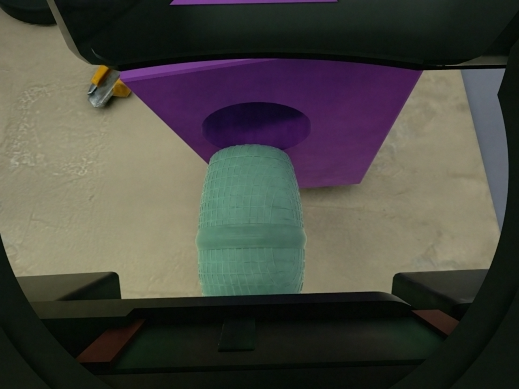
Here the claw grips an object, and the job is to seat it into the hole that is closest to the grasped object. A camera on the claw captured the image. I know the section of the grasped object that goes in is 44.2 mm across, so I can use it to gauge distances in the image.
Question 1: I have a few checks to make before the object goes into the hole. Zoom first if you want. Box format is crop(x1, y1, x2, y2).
crop(100, 60, 400, 360)
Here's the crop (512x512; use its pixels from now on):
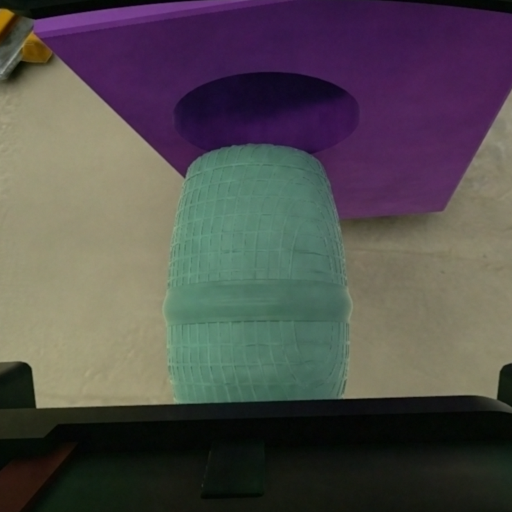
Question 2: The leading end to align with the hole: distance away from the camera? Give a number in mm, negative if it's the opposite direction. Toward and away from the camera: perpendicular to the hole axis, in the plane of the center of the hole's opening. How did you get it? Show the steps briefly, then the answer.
Leading end at (256, 164), hole at (266, 124)
Gap along the axis ≈ 8.6 mm
Pushed straight in, it lands at (255, 134)
Its miss has a component of 10.6 px farther from the camera
Scale that way ≈ 1.7 px/mm
Offset = 10.6 / 1.7 = 6.2 mm
So: -6.2
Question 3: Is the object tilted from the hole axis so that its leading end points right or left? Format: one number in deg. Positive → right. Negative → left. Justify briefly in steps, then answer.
Leading end at (256, 164)
50 mm back along its center line: (258, 359)
If it were straight, that would be at (259, 359)
The difference has a component of 1.3 px left
At about 4.16 px/mm, that's 1.3 / 4.16 = 0.3 mm
Its back end leans asin(0.3 / 50) = 0° that way
So: 0
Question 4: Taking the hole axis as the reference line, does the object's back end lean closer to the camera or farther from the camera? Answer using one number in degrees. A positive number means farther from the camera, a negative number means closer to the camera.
1
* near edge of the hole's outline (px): (267, 71)
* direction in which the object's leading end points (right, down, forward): [-0.02, -0.97, 0.24]
